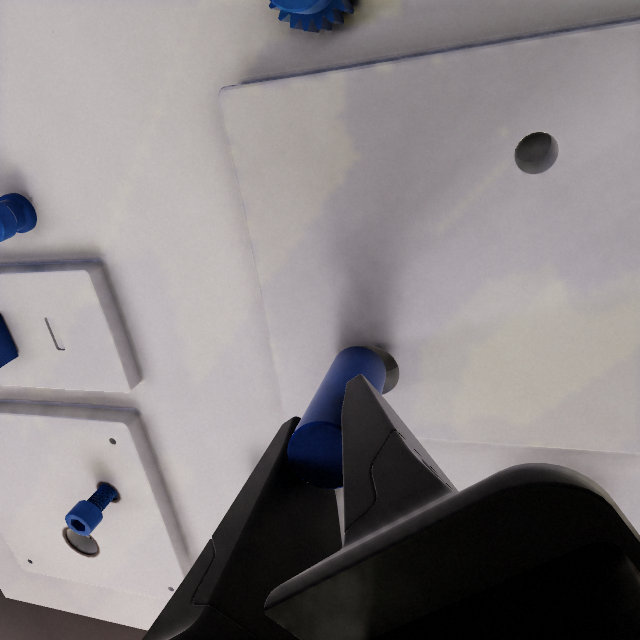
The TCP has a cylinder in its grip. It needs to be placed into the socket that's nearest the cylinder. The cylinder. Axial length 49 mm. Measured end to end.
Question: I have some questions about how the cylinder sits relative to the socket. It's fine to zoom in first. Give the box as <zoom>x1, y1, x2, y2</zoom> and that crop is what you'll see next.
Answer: <zoom>270, 300, 550, 580</zoom>
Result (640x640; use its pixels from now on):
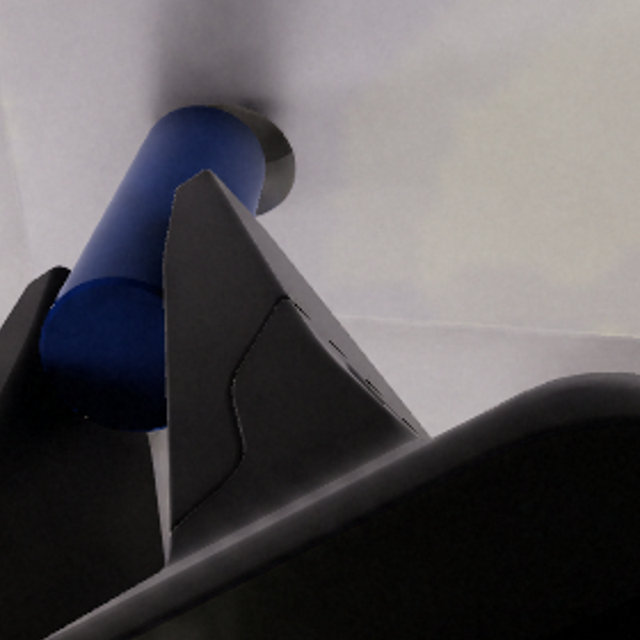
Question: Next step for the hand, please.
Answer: Tilt the cylinder's back end 13° further from the camera, pivoting on its leading end. Shift the cylinder 3.1 mm to the right. Then push it straight in.
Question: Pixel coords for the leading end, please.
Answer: (203, 161)
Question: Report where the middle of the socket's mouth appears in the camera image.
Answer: (228, 163)
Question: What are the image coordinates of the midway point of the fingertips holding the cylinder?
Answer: (142, 264)
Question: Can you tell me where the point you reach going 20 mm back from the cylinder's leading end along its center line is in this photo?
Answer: (178, 225)
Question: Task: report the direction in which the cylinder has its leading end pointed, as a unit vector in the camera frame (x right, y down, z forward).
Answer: [0.22, -0.26, 0.94]
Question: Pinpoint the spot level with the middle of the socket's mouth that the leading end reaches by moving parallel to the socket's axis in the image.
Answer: (207, 152)
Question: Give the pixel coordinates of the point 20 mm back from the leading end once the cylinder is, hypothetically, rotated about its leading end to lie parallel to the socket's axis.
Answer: (165, 255)
